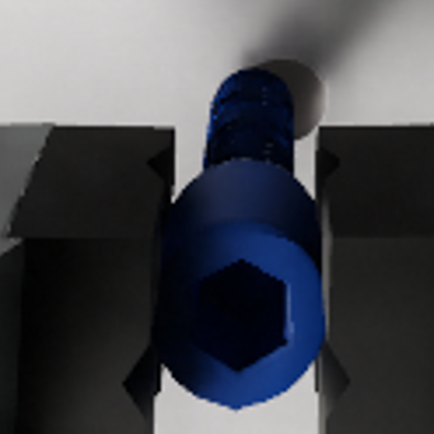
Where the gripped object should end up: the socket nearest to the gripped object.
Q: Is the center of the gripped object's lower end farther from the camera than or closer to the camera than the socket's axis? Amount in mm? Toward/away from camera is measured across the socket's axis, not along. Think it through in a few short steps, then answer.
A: Leading end at (252, 107), socket at (281, 102)
Gap along the axis ≈ 1.0 mm
Pushed straight in, it lands at (252, 100)
Its miss has a component of 1.2 px closer to the camera
Scale that way ≈ 9.18 px/mm
Offset = 1.2 / 9.18 = 0.1 mm
Answer: closer, 0.1 mm

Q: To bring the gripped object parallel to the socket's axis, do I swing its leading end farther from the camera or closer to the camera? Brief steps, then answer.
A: Leading end at (252, 107)
20 mm back along its center line: (244, 238)
If it were straight, that would be at (241, 285)
The difference has a component of 43.4 px closer to the camera
At about 11.45 px/mm, that's 43.4 / 11.45 = 3.8 mm
Its tail end leans asin(3.8 / 20) = 11° that way, so its leading end points farther from the camera
Answer: closer
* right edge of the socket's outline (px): (326, 103)
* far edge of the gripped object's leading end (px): (250, 150)
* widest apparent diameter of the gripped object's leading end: 85 px
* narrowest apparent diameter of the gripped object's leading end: 81 px
